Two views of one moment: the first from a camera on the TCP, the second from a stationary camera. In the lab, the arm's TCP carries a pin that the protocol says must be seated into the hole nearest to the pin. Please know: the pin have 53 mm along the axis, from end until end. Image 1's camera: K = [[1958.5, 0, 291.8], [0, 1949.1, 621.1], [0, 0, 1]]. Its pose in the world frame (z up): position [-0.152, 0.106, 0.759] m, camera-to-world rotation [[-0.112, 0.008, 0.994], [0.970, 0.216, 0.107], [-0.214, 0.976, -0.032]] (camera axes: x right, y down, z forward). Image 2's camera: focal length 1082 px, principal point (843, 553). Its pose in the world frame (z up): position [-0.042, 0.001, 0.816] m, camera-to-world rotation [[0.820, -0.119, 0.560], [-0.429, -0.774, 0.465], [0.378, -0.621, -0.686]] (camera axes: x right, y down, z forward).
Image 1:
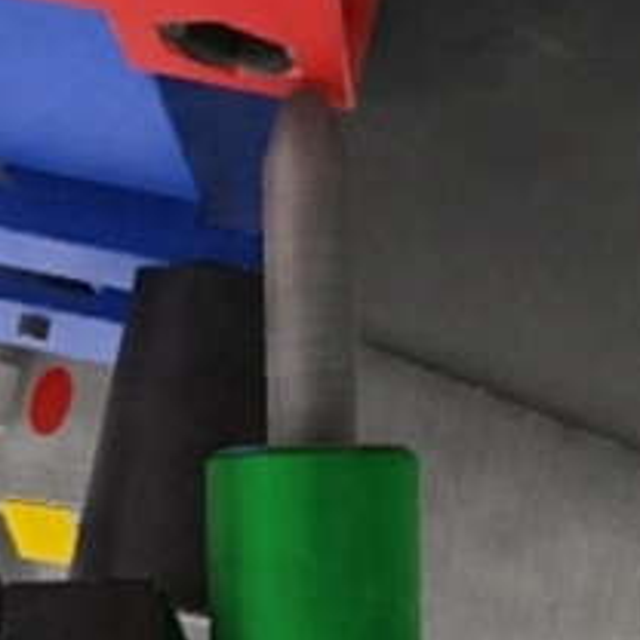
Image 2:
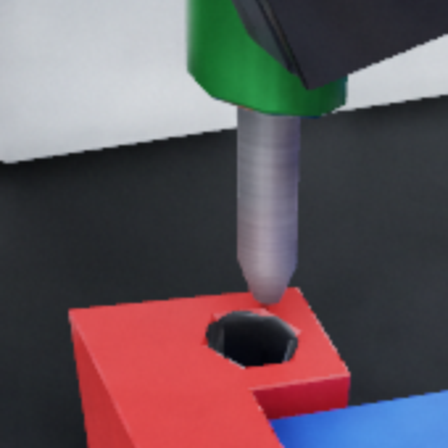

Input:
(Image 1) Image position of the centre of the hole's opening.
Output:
(227, 50)
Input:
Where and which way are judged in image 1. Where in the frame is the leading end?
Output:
(306, 92)
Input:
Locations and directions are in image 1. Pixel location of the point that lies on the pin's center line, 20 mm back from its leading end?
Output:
(312, 390)
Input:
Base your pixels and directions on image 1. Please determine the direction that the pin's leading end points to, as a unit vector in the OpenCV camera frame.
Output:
[-0.02, -1.00, -0.03]
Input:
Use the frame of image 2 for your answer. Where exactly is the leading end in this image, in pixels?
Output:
(267, 300)
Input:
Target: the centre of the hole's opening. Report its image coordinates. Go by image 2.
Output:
(253, 337)
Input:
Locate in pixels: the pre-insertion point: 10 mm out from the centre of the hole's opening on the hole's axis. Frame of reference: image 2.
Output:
(254, 268)
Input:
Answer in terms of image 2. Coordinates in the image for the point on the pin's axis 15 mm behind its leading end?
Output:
(268, 177)
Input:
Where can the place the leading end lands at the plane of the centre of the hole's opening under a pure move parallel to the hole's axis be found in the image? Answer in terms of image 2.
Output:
(267, 305)
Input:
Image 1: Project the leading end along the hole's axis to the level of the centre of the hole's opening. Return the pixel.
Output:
(308, 82)
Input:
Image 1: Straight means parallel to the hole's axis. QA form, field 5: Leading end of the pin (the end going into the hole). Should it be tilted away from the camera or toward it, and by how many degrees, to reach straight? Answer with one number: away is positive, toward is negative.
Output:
2°
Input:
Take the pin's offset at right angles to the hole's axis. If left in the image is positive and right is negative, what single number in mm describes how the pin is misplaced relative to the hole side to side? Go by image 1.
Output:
-5.6 mm
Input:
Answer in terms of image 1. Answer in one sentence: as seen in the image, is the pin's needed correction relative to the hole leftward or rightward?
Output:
Its needed correction is leftward.
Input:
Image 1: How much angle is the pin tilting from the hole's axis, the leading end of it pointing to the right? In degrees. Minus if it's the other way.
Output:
-14
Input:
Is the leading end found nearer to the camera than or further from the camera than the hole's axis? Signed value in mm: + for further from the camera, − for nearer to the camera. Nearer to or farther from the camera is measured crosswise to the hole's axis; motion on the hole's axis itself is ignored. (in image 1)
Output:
2.5
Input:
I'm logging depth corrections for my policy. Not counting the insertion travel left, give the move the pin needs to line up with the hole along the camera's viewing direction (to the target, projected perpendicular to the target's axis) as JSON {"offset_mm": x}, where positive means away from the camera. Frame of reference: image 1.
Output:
{"offset_mm": -2.5}
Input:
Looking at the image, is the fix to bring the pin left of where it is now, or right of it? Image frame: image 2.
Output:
The fix is to bring it left.
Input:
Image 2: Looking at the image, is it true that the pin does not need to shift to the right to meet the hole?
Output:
Yes
